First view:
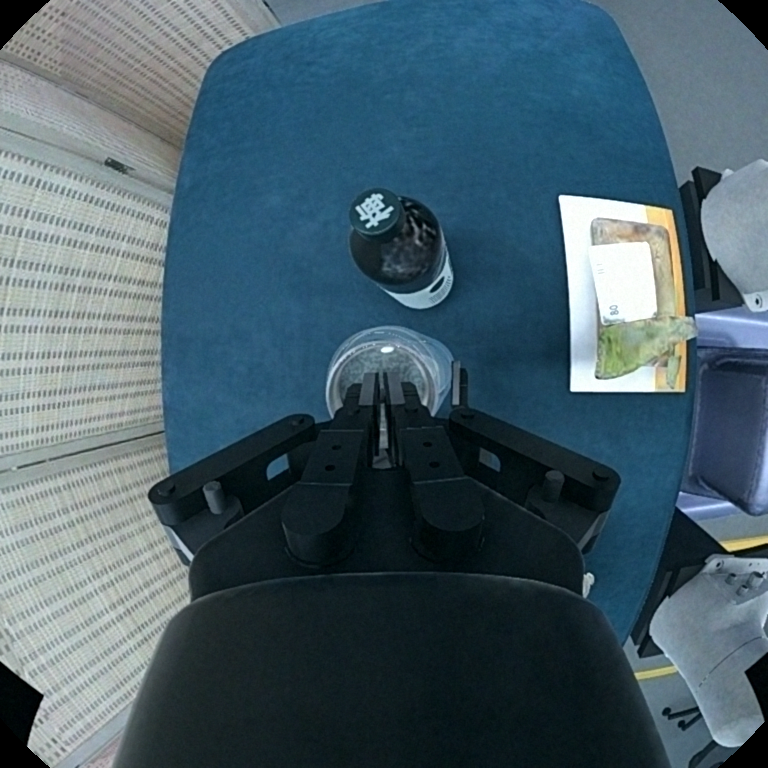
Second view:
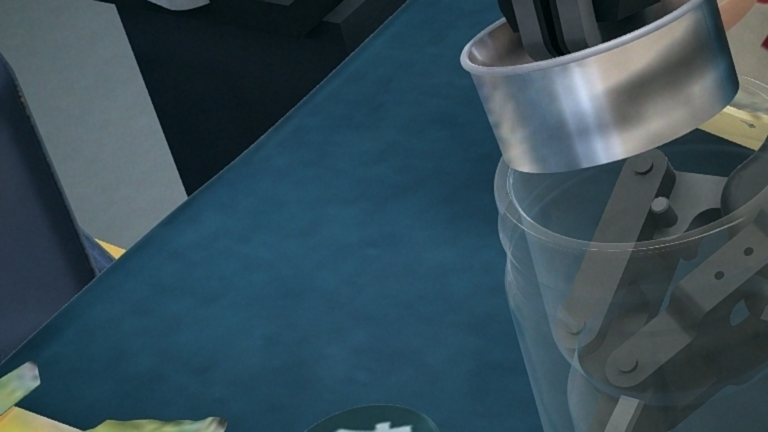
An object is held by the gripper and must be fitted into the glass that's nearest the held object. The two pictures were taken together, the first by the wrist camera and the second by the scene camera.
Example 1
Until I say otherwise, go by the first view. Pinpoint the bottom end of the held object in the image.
(381, 385)
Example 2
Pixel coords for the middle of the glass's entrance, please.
(378, 385)
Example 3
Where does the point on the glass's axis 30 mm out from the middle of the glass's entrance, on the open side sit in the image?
(361, 390)
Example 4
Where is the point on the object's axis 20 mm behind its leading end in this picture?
(382, 395)
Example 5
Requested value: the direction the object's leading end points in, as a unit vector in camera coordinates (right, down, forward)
[-0.01, -0.24, 0.97]
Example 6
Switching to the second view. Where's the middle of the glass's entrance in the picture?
(646, 155)
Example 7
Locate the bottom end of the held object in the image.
(620, 119)
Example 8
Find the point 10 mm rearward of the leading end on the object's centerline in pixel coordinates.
(604, 72)
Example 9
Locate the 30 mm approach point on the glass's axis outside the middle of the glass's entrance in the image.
(618, 25)
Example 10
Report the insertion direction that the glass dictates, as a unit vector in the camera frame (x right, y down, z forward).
[0.25, 0.79, 0.57]
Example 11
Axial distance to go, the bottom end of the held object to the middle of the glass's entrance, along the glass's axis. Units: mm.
8.4 mm
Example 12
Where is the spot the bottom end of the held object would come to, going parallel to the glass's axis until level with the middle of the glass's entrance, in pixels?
(628, 154)
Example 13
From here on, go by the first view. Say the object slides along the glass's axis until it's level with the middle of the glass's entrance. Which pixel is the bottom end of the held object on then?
(385, 383)
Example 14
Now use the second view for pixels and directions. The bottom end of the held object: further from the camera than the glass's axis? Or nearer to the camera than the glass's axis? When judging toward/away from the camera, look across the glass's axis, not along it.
Further
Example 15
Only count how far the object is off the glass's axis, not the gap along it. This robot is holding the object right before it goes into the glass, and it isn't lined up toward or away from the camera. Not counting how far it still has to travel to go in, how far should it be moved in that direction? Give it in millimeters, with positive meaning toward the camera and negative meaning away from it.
+1.6 mm
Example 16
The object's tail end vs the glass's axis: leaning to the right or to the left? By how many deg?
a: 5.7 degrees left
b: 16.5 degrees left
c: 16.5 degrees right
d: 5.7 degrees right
a
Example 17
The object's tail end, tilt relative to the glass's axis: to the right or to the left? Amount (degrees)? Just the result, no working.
5.7 degrees left
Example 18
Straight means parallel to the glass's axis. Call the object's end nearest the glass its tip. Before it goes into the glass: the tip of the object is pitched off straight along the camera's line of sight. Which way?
Toward the lens
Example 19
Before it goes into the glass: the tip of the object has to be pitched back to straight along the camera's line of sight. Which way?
Away from the lens
